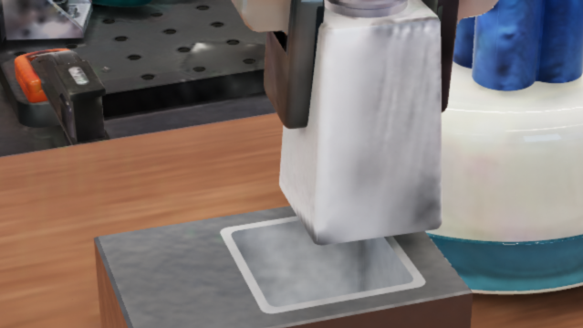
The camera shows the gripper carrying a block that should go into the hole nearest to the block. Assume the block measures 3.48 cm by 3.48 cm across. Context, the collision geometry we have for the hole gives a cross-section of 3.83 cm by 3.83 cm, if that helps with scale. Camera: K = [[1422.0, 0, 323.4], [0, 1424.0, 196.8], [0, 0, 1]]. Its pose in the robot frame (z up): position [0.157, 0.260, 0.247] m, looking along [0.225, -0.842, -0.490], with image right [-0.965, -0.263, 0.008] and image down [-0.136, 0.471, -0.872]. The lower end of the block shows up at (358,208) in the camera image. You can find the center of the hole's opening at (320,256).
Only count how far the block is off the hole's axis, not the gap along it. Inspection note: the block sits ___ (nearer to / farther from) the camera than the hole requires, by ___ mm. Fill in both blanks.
Farther from, 12.2 mm

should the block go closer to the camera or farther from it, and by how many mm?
closer to the camera, 12.2 mm

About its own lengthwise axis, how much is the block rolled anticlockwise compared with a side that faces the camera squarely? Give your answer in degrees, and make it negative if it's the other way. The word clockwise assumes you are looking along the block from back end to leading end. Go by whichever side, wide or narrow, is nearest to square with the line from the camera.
19.3

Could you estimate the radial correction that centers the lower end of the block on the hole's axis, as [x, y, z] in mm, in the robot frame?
[6.6, 14.2, 0.0]

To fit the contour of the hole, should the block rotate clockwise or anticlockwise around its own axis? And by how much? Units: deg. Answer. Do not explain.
1.5° anticlockwise
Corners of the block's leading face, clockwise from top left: (277,187), (398,171), (444,230), (314,248)
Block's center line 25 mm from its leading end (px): (361,122)
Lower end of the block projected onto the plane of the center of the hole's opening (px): (358,232)

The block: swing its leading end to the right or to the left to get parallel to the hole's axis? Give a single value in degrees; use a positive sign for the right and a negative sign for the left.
0.5

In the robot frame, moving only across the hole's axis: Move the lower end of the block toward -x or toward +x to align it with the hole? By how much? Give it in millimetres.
6.6 mm +x

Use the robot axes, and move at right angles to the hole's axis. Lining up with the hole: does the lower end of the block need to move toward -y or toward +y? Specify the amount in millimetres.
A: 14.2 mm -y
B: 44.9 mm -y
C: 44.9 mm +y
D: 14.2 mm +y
D

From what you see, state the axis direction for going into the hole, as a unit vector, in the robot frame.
[0.00, 0.00, -1.00]
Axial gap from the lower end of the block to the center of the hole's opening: 7.4 mm
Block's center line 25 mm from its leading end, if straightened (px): (360,123)
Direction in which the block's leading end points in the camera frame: [-0.02, 0.88, 0.47]
